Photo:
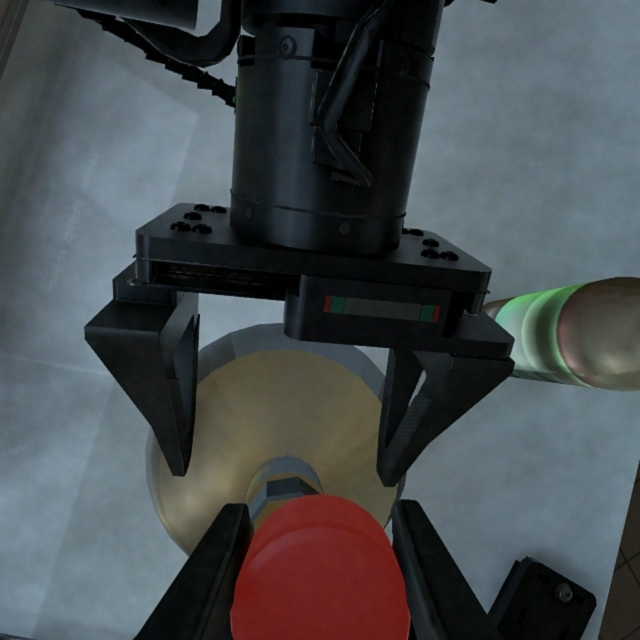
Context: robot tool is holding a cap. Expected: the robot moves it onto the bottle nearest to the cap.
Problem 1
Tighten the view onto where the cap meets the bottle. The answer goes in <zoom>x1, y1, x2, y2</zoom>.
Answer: <zoom>140, 280, 500, 640</zoom>
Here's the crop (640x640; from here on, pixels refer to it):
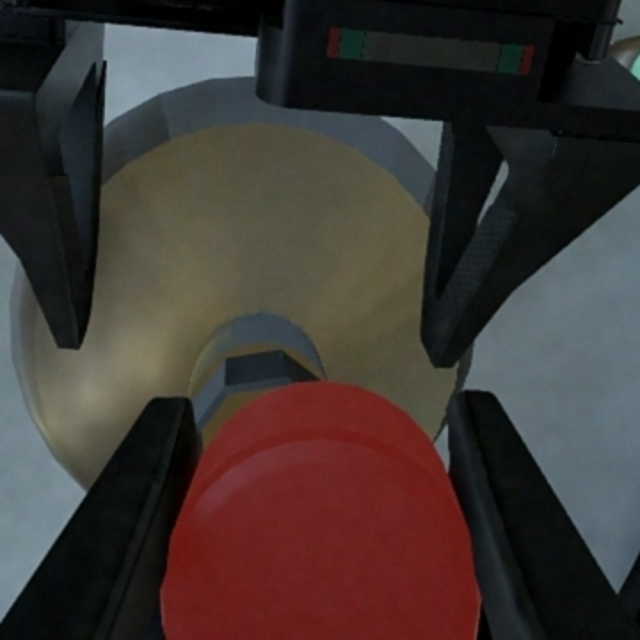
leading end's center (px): [320, 510]
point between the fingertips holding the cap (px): [321, 424]
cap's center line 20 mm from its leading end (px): [320, 604]
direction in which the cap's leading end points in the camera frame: [0.00, 0.08, 1.00]
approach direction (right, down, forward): [-0.11, 0.05, 0.99]
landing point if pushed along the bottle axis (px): [296, 405]
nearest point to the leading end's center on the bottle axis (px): [277, 583]
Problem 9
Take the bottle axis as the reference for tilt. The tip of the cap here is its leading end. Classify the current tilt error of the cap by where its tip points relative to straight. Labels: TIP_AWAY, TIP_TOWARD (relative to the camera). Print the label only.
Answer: TIP_AWAY
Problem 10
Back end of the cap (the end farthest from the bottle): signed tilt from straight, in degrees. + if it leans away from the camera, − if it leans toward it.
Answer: -2°
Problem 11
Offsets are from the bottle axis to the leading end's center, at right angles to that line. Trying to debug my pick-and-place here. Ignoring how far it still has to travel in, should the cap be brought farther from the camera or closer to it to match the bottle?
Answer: Farther
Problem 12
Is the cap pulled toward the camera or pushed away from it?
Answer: pulled
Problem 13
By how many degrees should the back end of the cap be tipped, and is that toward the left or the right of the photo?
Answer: 6°, toward the right.
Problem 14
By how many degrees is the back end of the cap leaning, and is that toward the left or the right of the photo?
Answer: 6°, toward the left.
